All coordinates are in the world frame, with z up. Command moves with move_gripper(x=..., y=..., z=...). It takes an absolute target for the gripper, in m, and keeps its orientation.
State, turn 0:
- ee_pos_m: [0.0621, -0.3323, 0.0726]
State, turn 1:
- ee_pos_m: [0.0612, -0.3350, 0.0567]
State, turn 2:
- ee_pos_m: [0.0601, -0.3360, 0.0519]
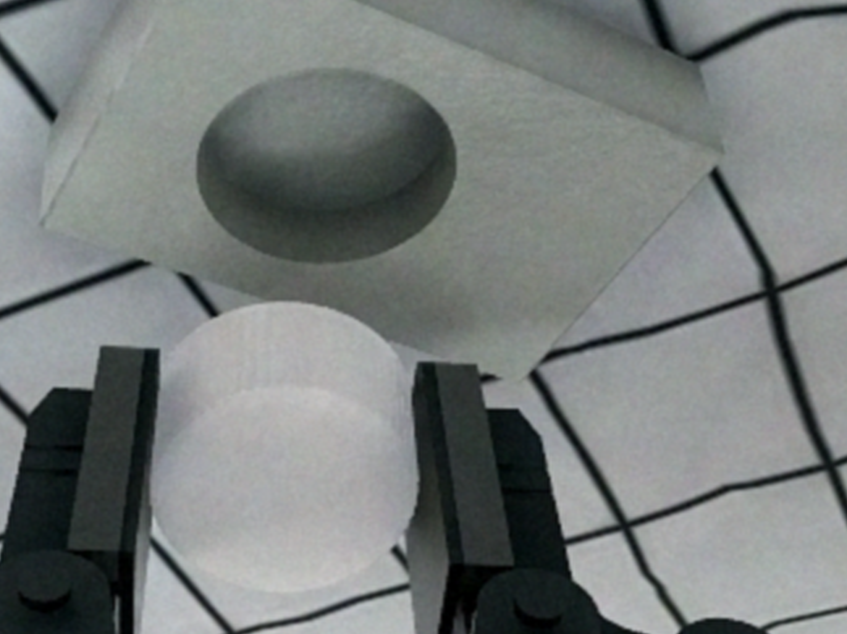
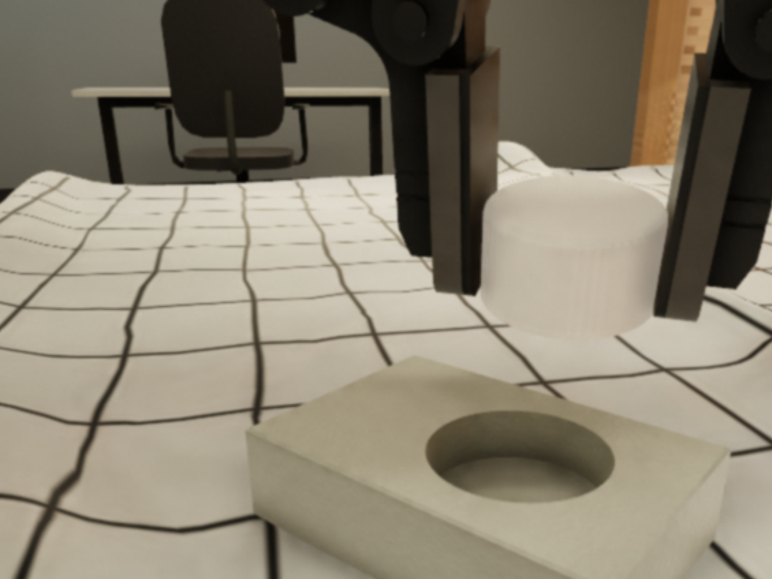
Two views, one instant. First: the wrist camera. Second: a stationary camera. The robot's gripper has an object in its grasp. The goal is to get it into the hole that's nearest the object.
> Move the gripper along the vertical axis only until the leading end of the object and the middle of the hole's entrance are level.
move_gripper(x=0.0601, y=-0.3360, z=0.0283)

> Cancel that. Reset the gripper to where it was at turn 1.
move_gripper(x=0.0612, y=-0.3350, z=0.0567)

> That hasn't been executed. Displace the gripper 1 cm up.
move_gripper(x=0.0601, y=-0.3360, z=0.0619)
